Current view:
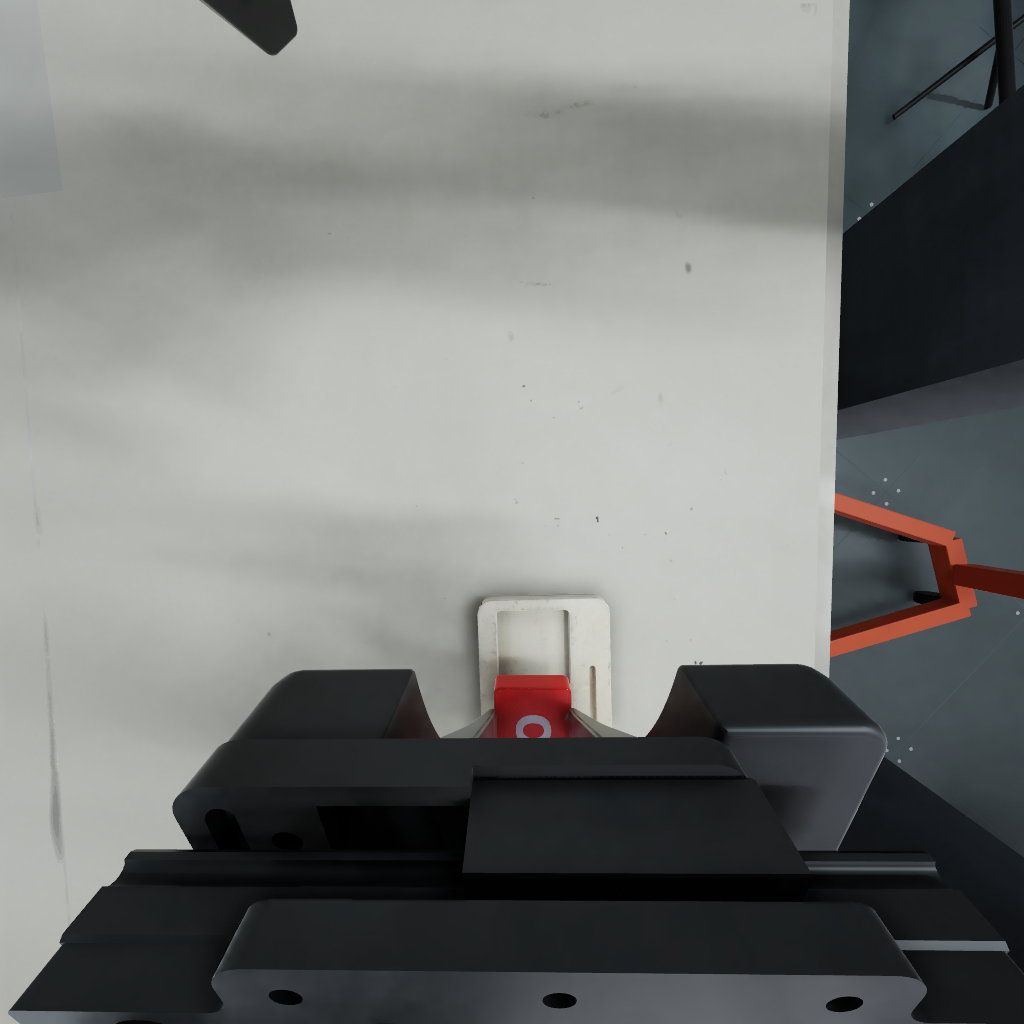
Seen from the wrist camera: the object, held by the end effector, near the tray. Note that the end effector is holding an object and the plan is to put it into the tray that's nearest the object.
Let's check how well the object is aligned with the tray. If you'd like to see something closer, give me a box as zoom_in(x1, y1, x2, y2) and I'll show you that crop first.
zoom_in(380, 560, 640, 820)
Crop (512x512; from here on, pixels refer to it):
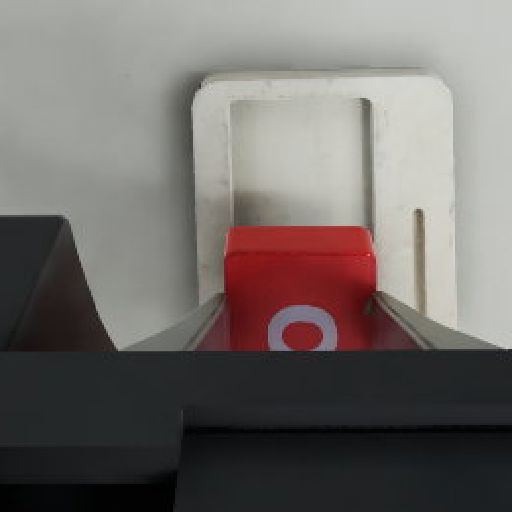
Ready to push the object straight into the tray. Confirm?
No. Swing the object's rear end 4 degrees toward the viewer, pivoting on its leading end. Shift the object 2 mm to the right and 5 mm toward the viewer. Then push it straight in.
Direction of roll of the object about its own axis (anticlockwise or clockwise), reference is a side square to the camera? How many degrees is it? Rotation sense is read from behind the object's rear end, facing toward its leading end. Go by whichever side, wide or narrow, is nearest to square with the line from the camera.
2 degrees clockwise
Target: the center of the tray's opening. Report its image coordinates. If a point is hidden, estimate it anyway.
(304, 242)
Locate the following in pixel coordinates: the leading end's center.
(299, 293)
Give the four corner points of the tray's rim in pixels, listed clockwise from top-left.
(227, 100), (373, 97), (380, 382), (237, 383)
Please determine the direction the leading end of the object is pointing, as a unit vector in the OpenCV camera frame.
[0.02, -0.12, 0.99]
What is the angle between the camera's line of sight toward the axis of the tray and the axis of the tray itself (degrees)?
29
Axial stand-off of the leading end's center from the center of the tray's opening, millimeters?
12 mm
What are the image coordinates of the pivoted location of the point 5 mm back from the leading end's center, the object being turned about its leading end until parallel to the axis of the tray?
(300, 307)
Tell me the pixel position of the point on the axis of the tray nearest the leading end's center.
(306, 271)
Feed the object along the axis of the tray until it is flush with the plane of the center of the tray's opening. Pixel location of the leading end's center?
(298, 262)
